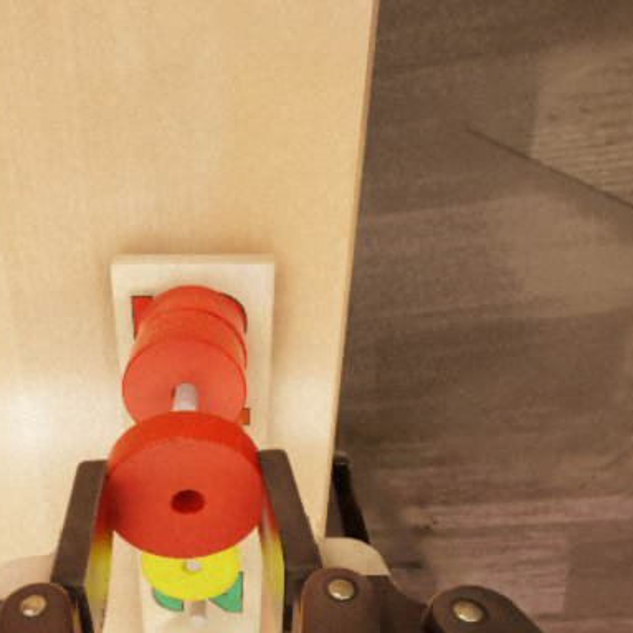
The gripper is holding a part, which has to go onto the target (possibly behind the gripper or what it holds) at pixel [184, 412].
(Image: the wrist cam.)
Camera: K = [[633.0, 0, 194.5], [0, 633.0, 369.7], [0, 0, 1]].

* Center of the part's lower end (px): [184, 472]
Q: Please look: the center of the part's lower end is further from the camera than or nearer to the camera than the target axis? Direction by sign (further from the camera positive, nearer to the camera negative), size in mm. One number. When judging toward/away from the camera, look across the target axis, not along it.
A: -3
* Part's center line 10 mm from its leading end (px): [185, 502]
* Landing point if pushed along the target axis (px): [191, 404]
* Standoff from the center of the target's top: 30 mm
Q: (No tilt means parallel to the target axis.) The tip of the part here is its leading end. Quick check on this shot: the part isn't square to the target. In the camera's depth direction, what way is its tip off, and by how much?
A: Toward the camera, 3°
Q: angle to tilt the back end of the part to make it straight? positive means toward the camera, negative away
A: +3°
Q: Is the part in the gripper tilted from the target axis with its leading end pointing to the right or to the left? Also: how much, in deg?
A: Left, 5 degrees
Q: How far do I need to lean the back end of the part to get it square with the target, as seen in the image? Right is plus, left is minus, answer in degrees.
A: -5°
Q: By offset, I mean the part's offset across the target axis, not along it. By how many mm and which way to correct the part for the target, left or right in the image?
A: 2 mm left
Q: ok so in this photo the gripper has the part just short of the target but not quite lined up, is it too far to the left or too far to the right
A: too far to the right
